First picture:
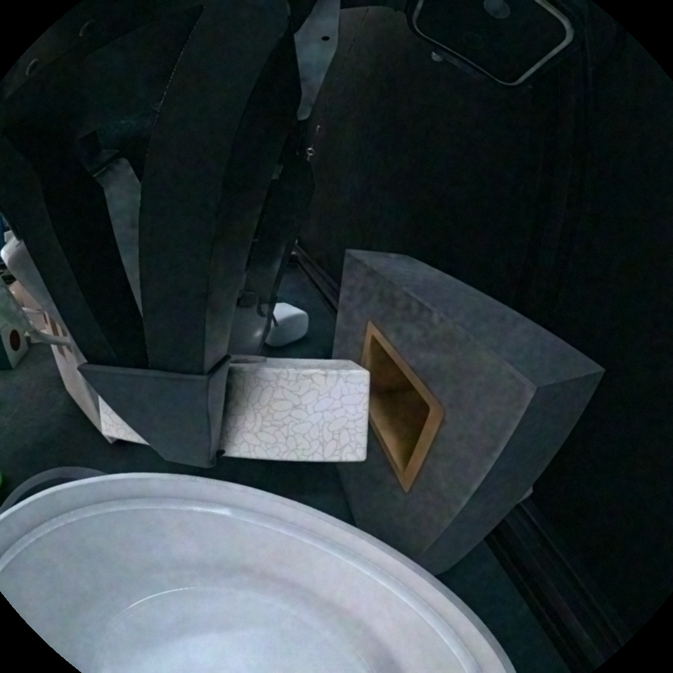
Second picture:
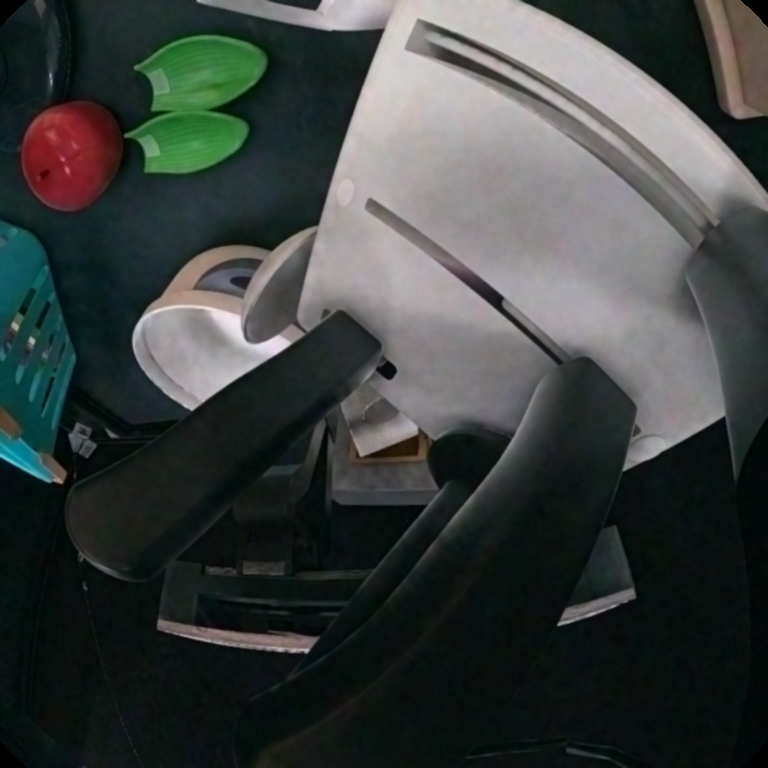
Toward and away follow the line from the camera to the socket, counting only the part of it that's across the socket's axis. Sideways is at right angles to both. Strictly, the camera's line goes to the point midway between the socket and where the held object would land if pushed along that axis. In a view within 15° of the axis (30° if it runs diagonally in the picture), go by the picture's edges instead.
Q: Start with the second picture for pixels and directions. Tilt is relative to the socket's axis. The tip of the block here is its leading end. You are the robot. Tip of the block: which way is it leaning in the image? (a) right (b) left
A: b

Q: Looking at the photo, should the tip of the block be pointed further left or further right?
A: It should be pointed further right.

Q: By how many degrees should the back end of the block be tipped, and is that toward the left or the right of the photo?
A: 12°, toward the left.

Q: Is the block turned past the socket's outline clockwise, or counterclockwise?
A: counterclockwise

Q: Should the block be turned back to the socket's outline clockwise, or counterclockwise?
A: clockwise

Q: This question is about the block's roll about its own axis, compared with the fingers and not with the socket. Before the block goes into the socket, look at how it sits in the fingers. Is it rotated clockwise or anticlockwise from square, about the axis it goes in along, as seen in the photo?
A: It's rotated anticlockwise from square.

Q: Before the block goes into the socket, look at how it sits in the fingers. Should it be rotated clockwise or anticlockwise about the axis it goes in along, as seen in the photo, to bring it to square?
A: It should be rotated clockwise.

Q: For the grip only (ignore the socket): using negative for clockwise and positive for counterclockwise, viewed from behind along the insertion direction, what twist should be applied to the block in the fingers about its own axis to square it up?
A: -18°
